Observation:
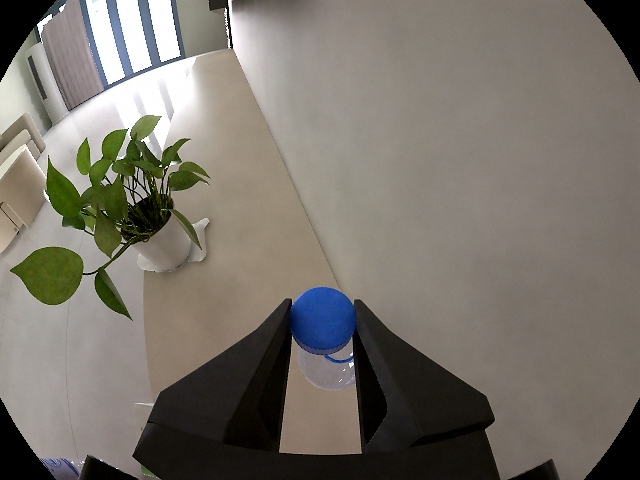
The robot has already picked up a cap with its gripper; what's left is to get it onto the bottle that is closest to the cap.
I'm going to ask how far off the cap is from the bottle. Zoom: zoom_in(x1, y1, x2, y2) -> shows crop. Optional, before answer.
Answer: zoom_in(260, 270, 390, 400)
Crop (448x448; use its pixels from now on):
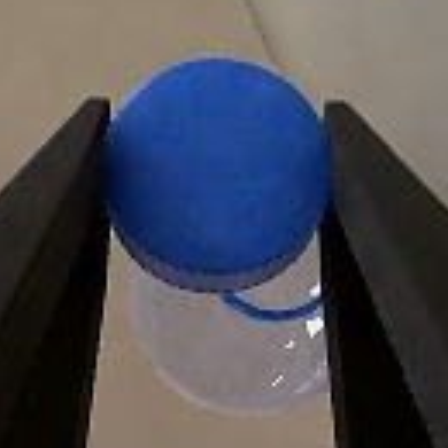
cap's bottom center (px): (214, 187)

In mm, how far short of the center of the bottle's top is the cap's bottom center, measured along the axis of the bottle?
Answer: Hard to tell from nearly end-on: probably 44 to 62 mm. A look from the side would settle it.
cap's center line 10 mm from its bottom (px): (216, 166)
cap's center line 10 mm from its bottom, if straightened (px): (217, 166)
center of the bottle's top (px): (283, 239)

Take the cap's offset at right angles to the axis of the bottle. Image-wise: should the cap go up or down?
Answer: Up

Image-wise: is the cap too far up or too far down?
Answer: Too far down
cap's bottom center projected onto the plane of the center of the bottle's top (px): (206, 258)

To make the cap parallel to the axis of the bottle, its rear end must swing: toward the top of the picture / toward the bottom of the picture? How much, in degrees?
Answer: up, 0.2 deg
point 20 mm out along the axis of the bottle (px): (295, 215)
